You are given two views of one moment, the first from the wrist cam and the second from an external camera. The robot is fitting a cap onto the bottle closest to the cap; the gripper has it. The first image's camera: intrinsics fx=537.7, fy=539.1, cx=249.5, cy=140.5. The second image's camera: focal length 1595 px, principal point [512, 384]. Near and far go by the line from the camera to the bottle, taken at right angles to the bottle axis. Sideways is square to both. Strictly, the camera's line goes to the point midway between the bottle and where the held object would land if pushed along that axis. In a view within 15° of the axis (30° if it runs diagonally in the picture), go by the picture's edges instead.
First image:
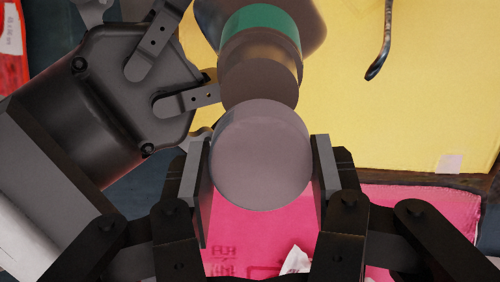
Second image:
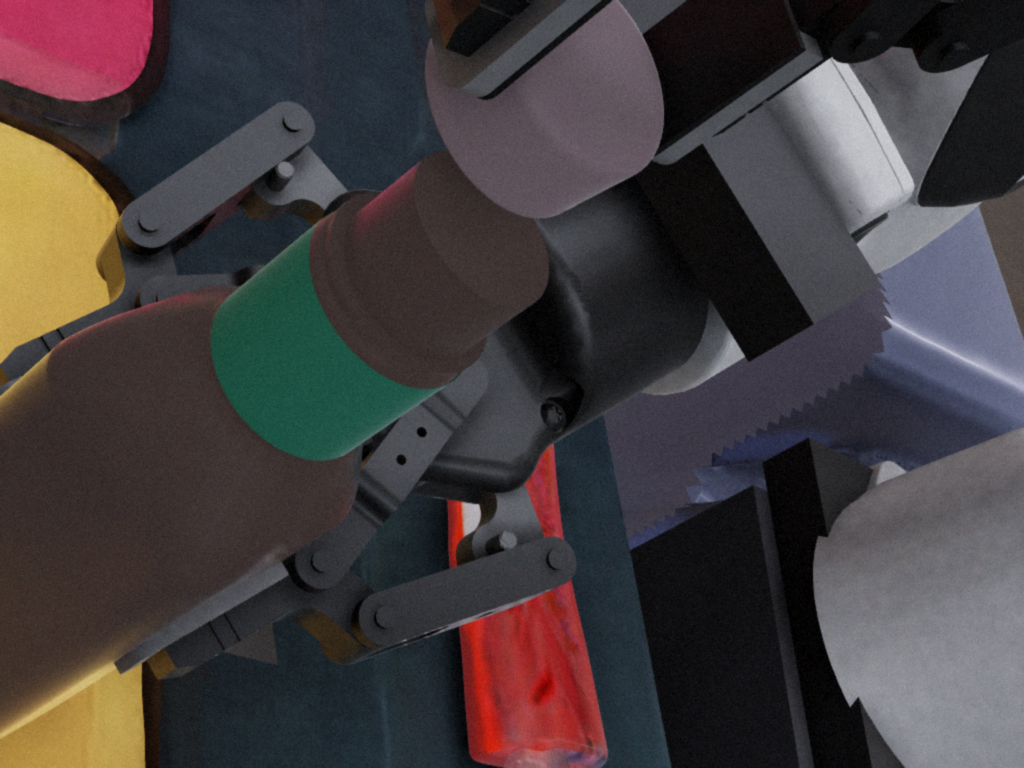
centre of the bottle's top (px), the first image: [259, 94]
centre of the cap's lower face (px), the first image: [260, 145]
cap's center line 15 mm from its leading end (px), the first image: [260, 160]
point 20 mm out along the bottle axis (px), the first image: [259, 119]
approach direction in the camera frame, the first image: [0.01, -0.53, 0.85]
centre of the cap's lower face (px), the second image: [507, 113]
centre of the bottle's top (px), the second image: [484, 227]
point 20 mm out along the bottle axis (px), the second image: [563, 167]
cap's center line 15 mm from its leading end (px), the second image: [569, 78]
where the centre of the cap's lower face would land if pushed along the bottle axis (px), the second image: [465, 147]
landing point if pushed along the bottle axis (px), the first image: [260, 131]
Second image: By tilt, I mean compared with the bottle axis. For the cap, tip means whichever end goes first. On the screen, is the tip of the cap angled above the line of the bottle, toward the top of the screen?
Yes
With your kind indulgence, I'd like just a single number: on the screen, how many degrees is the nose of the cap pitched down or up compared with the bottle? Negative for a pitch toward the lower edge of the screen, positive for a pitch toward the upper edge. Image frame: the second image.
+8°
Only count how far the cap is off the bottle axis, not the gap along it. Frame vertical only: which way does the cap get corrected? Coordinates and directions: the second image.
Toward the bottom
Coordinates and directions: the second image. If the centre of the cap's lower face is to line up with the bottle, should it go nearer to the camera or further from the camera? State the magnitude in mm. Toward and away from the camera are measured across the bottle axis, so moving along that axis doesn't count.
11 mm nearer
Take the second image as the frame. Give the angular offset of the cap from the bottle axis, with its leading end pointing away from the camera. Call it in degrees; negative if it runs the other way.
6
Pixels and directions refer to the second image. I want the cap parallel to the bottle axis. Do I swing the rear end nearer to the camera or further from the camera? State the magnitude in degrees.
6 degrees further
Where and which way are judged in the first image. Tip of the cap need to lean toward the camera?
Yes
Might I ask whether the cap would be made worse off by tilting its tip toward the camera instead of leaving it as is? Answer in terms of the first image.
No
